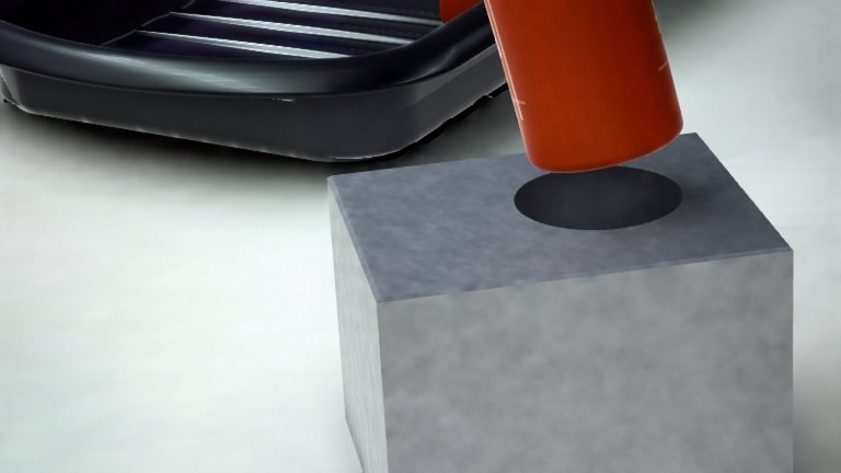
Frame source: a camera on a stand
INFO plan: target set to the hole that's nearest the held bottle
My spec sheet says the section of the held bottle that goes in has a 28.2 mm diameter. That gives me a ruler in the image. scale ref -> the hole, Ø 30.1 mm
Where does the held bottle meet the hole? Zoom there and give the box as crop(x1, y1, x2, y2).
crop(430, 0, 770, 340)
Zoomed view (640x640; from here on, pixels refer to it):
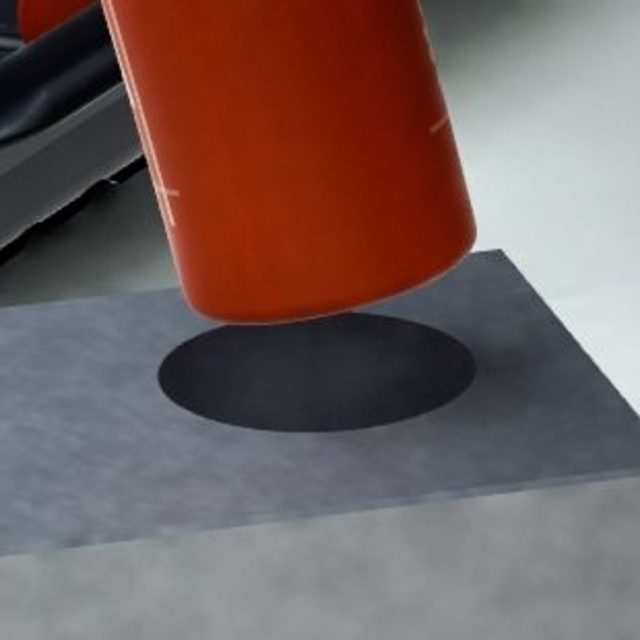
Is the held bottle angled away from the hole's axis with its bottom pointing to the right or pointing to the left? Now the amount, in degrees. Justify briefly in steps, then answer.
Bottom at (337, 281)
20 mm back along its center line: (284, 81)
If it were straight, that would be at (331, 80)
The difference has a component of 47.9 px to the left
At about 10.86 px/mm, that's 47.9 / 10.86 = 4.4 mm
Its back end leans asin(4.4 / 20) = 13° that way, so its bottom points to the right
So: Right, 13°
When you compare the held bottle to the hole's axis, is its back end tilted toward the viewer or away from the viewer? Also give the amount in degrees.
Away, 5°
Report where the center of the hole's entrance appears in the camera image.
(316, 370)
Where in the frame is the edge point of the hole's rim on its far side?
(315, 311)
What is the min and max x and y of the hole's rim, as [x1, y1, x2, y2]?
[157, 311, 476, 432]
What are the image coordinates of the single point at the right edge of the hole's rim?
(476, 365)
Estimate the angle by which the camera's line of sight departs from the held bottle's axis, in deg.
75°
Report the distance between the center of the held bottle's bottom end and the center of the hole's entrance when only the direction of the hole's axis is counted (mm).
9.2 mm
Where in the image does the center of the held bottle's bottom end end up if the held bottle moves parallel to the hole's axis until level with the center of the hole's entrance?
(340, 372)
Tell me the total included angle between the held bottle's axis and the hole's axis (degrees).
14°
